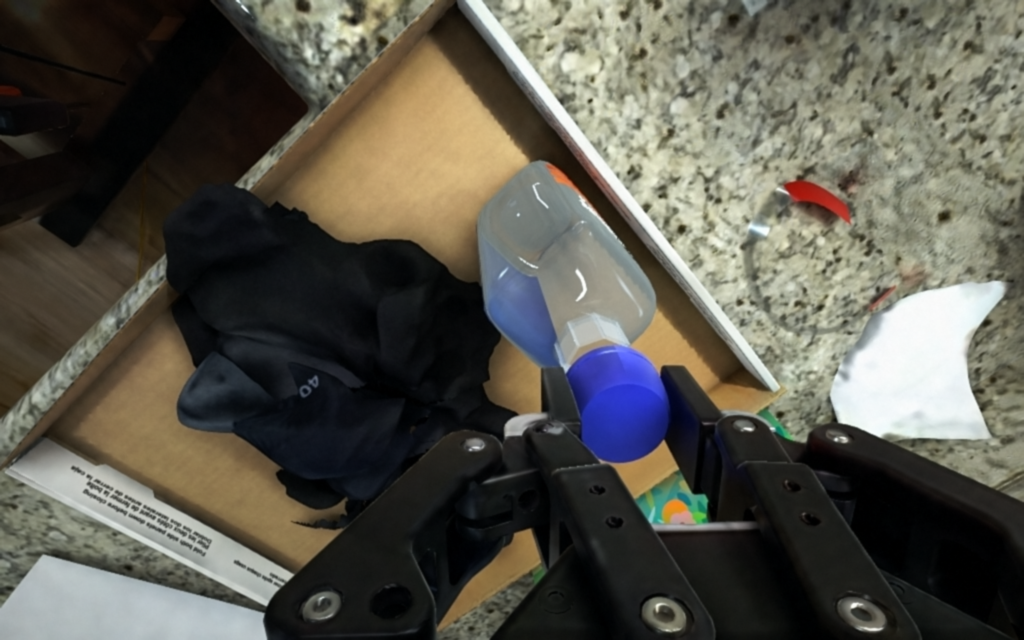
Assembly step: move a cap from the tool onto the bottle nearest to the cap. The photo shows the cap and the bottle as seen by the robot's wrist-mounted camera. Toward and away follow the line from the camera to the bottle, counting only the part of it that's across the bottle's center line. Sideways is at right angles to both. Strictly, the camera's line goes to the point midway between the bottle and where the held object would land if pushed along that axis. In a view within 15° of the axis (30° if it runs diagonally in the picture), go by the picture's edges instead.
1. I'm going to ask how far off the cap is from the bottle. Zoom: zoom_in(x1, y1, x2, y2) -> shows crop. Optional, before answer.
zoom_in(520, 320, 680, 480)
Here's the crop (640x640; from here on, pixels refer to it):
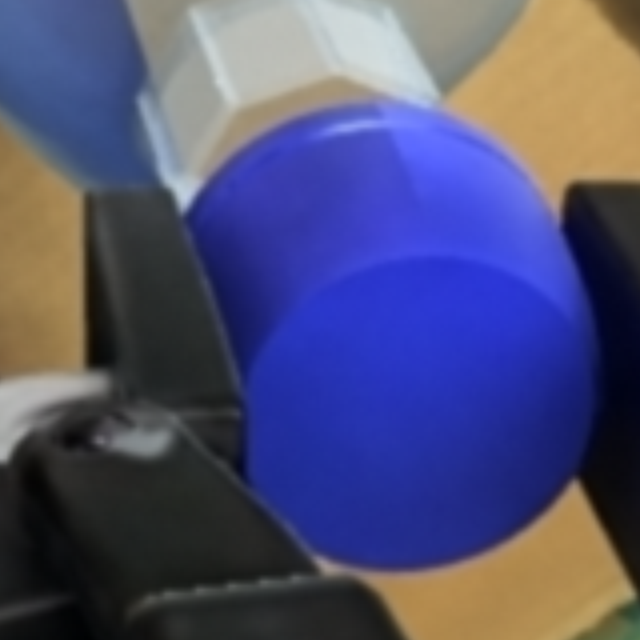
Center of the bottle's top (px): (320, 192)
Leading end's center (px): (358, 282)
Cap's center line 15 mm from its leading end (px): (398, 372)
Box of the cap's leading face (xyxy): [160, 98, 556, 455]
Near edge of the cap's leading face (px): (282, 113)
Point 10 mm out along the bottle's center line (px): (349, 257)
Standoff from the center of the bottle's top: 14.0 mm
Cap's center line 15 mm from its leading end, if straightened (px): (409, 397)
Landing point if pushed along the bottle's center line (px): (316, 189)
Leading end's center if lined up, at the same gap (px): (362, 285)

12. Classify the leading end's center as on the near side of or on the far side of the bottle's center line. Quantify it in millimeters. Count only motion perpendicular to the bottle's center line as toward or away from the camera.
0.4 mm to the near side

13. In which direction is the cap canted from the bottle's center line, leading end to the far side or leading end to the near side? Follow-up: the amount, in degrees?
9.1° to the far side
